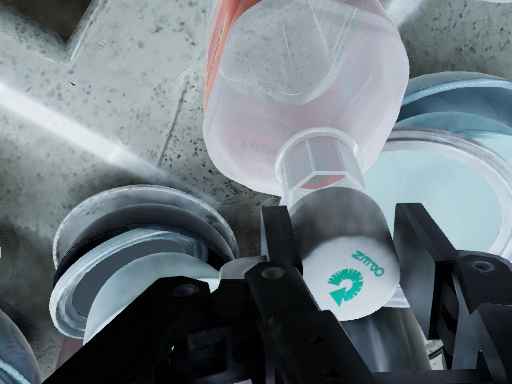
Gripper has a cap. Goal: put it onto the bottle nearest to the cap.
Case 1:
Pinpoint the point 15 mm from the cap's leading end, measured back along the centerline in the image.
x=340, y=262

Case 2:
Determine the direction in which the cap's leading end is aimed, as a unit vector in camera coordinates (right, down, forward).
[-0.04, -0.48, 0.87]

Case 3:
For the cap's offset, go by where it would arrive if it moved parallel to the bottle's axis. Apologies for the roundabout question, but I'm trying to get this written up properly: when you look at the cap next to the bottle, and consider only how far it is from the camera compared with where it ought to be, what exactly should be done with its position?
Move it farther from the camera

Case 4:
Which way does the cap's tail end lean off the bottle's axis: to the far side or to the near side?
near side

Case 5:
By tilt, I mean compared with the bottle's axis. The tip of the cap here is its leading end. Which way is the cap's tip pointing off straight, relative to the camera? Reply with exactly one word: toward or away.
away

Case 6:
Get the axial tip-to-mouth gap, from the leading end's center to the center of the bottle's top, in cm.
2.04

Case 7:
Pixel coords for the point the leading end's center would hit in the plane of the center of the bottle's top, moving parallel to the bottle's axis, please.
x=323, y=193

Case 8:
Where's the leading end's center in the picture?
x=332, y=233

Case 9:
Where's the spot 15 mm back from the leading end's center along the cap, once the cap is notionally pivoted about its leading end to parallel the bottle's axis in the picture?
x=340, y=267

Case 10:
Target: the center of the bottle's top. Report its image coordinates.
x=326, y=203

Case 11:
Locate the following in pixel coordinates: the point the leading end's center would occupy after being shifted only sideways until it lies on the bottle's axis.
x=336, y=243

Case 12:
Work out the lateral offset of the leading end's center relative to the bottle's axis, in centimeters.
0.44
